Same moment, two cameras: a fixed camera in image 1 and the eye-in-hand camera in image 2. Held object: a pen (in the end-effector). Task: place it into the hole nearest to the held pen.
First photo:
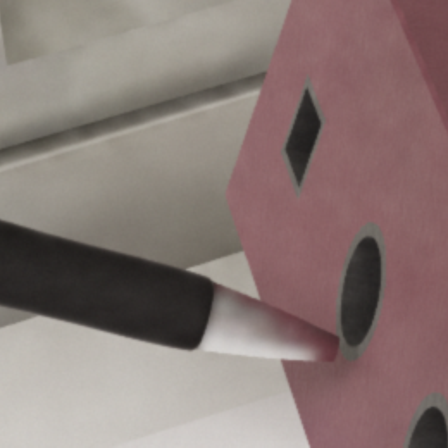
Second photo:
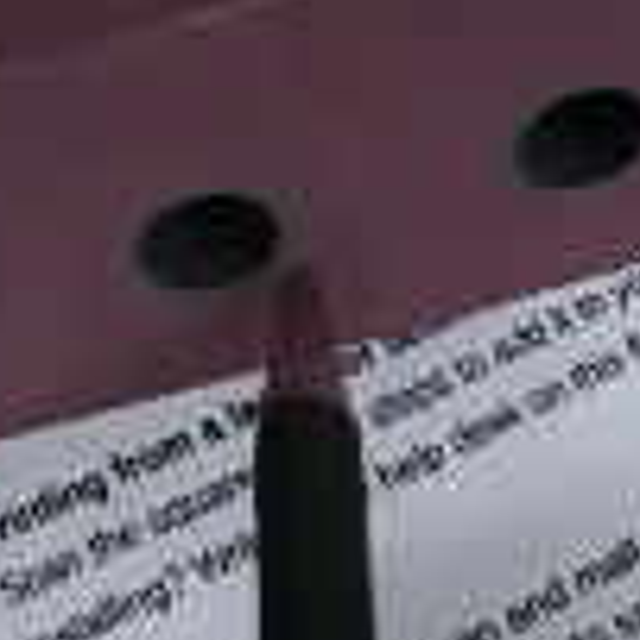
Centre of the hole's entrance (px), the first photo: (360, 291)
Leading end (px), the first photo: (335, 349)
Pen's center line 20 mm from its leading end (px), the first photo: (190, 312)
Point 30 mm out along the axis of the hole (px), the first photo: (148, 257)
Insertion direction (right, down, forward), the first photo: [0.96, 0.16, 0.25]
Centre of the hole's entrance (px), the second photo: (207, 243)
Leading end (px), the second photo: (300, 277)
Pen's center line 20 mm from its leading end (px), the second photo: (307, 439)
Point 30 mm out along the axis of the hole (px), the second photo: (266, 483)
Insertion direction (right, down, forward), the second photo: [-0.21, -0.73, 0.65]
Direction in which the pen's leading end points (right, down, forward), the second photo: [-0.04, -0.76, 0.64]
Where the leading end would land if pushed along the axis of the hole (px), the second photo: (292, 249)
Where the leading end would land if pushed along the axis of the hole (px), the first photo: (362, 353)
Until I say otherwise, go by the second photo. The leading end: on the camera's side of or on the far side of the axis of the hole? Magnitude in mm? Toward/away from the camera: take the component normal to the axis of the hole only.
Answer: 4.4 mm to the far side
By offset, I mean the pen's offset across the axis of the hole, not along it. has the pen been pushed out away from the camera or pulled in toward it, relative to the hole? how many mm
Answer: pushed out away from the camera, 4.4 mm
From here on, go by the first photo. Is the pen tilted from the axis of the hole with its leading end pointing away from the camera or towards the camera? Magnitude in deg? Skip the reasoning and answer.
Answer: 8.9 degrees towards
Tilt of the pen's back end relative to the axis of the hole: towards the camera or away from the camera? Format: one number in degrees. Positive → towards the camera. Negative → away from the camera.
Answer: -8.9
